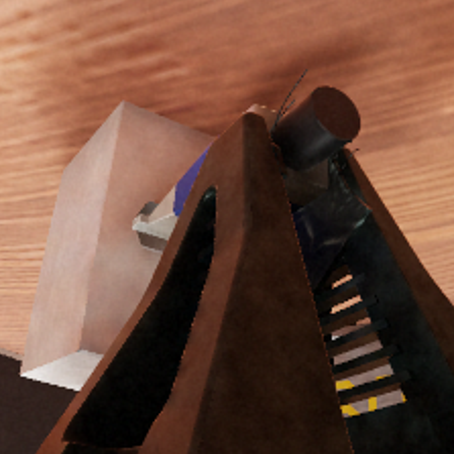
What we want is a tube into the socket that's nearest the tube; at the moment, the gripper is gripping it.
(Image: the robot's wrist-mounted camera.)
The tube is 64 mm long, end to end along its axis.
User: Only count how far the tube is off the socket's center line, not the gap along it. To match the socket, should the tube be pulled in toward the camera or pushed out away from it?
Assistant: Pushed out
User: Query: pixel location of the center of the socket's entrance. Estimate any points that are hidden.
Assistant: [177, 234]
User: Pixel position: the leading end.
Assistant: [173, 237]
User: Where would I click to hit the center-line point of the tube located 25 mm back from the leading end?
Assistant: [224, 199]
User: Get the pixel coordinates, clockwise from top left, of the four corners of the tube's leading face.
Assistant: [132, 220], [213, 245], [213, 254], [131, 228]
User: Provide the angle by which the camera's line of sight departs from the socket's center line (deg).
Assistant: 34
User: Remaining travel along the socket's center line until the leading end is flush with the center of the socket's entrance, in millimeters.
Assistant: 1.9 mm
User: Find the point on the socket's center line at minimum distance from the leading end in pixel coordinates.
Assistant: [181, 231]
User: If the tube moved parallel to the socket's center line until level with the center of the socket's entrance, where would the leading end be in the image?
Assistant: [170, 240]
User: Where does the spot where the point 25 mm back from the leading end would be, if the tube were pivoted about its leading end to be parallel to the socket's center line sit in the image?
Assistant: [226, 201]
